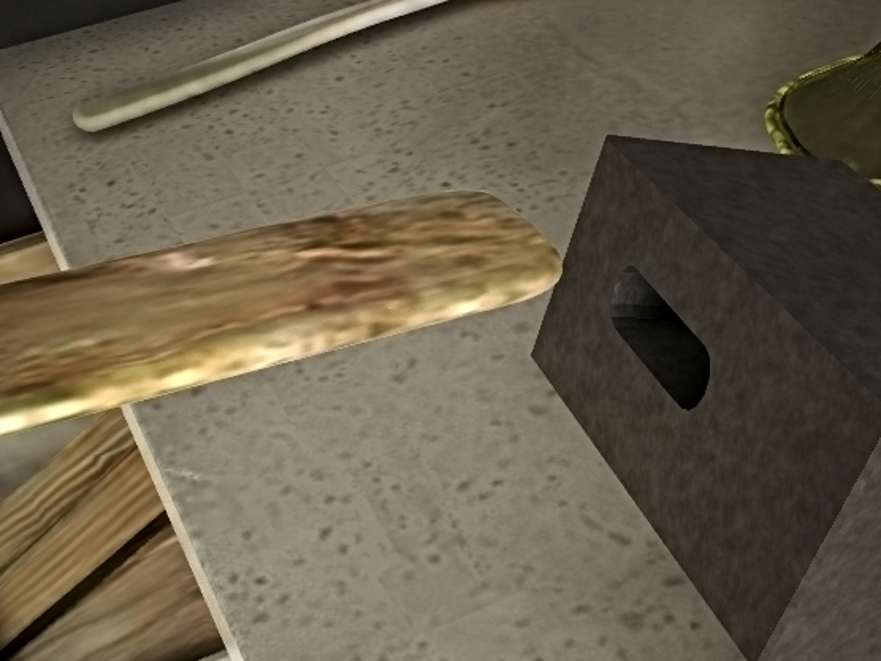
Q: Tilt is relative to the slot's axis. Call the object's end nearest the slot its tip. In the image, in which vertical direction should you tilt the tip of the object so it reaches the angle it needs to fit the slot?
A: Down

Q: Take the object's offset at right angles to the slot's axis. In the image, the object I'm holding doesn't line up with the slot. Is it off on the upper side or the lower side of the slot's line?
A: upper

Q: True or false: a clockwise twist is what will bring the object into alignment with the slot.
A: False

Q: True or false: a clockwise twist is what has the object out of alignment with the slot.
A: True

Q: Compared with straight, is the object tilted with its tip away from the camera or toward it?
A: It's tilted with its tip away from the camera.

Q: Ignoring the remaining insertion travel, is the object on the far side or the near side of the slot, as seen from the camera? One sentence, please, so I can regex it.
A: It is on the near side.
